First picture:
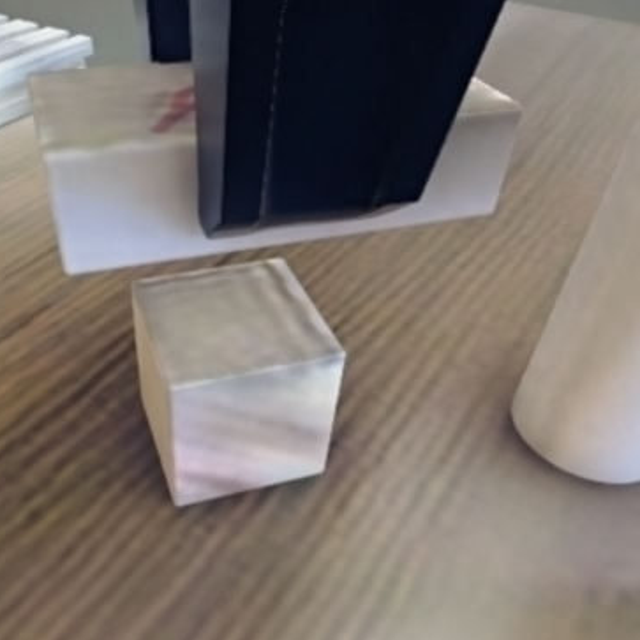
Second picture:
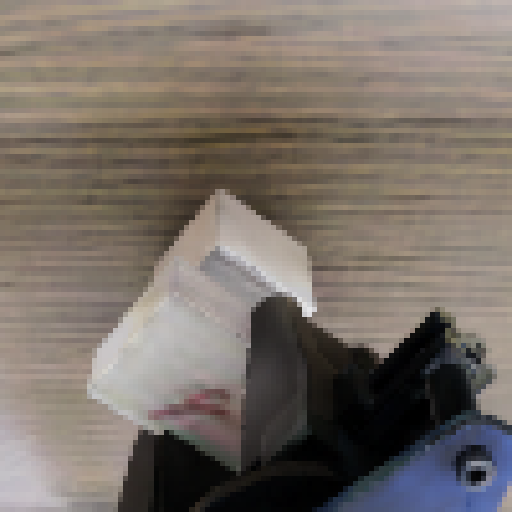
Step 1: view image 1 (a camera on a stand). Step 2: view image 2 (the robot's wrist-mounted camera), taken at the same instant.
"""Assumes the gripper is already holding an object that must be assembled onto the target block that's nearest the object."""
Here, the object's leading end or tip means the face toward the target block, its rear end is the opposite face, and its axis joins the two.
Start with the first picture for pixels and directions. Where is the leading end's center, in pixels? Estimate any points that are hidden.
(262,195)
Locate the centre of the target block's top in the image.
(232,313)
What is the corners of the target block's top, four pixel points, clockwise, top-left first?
(127,278), (284,254), (349,353), (165,389)
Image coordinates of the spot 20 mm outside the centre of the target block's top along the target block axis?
(234,200)
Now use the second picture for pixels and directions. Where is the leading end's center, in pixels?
(250,378)
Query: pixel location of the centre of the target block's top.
(229,321)
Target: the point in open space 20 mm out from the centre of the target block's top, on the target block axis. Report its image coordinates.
(228,373)
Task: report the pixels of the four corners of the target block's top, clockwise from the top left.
(216,242), (318,311), (241,391), (141,331)
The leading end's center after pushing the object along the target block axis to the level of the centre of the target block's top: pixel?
(250,327)
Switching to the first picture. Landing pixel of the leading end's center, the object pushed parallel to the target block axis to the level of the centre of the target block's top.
(256,303)
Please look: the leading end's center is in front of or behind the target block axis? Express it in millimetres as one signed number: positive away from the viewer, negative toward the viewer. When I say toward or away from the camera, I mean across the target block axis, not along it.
3.0
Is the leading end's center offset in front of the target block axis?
No
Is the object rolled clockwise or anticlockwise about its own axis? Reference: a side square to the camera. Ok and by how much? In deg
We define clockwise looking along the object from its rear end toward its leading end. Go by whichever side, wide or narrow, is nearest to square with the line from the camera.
Anticlockwise, 20°
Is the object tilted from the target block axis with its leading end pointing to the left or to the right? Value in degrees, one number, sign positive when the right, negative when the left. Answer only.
1
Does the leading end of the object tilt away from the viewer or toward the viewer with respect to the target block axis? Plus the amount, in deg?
Toward, 2°
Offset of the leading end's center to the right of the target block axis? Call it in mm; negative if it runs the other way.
4.0
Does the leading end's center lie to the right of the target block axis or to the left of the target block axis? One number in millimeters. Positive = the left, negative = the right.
-4.0
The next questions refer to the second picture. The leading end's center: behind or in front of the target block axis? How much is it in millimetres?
Behind, 1.7 mm
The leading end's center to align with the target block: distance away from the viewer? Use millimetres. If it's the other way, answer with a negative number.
-1.7
